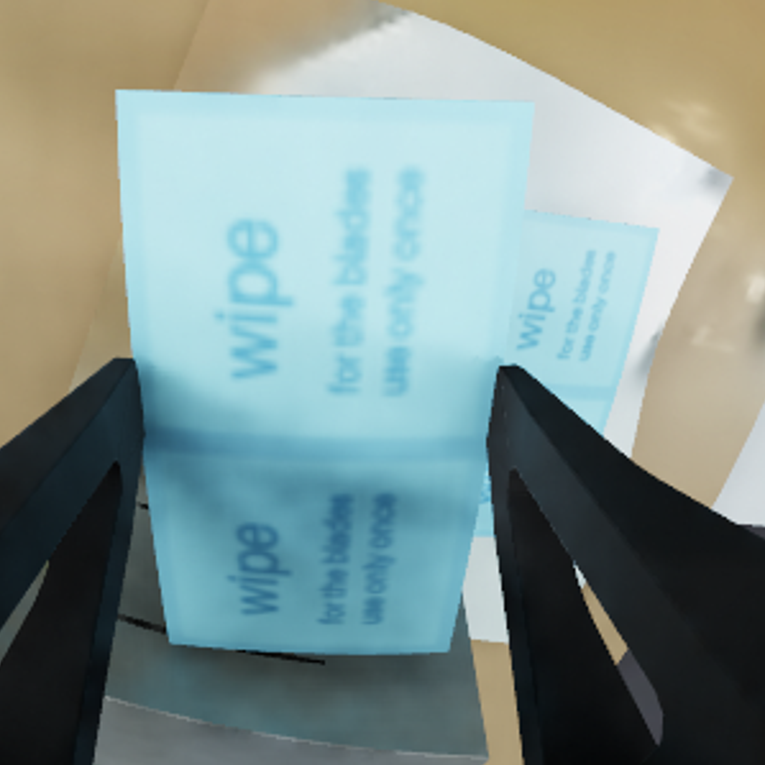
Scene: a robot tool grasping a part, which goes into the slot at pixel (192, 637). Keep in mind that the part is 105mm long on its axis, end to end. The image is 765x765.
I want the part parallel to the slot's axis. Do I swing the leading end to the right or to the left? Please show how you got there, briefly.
Leading end at [308, 652]
50 mm back along its center line: [314, 461]
If it were straight, that would be at [407, 474]
The difference has a component of 90.1 px to the left
At about 6.75 px/mm, that's 90.1 / 6.75 = 13.3 mm
Its tail end leans asin(13.3 / 50) = 15° that way, so its leading end points to the right
=> left
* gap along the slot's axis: 7.5 mm
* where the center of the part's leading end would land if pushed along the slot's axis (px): [297, 671]
